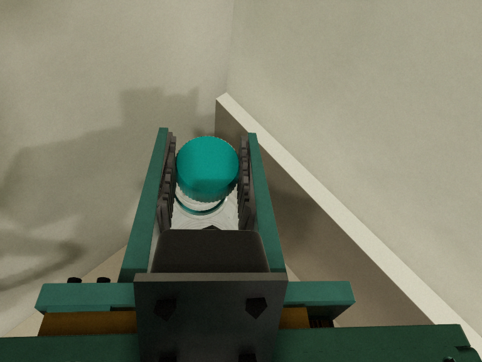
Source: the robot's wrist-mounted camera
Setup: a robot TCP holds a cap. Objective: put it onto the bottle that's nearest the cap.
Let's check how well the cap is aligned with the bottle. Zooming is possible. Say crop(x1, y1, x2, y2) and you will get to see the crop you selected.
crop(150, 130, 260, 240)
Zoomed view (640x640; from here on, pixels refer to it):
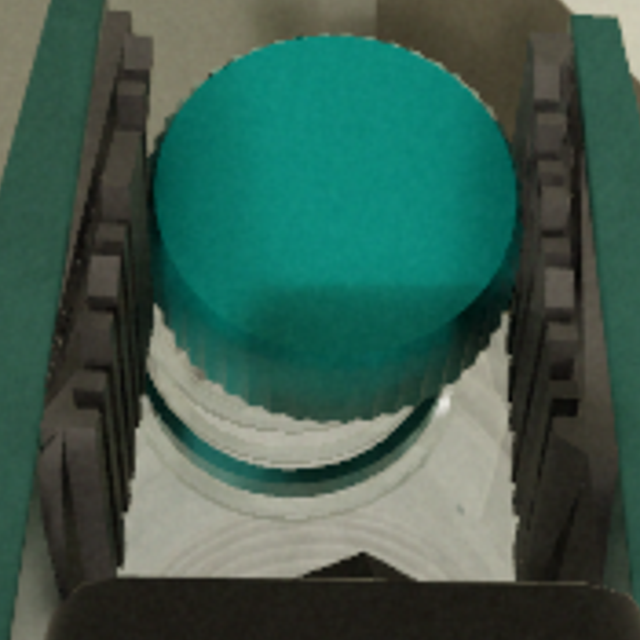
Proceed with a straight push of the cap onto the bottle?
Not yet. Move the cap 4 mm to the left. Then push it straight on.
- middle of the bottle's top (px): (293, 284)
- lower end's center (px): (333, 252)
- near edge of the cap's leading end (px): (338, 424)
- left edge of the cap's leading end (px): (146, 253)
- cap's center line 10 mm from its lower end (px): (337, 199)
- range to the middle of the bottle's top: 16.0 cm
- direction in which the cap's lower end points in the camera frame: [-0.13, 0.41, 0.90]
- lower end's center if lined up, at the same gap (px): (291, 253)
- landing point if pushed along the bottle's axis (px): (333, 284)
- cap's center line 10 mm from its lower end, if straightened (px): (333, 198)
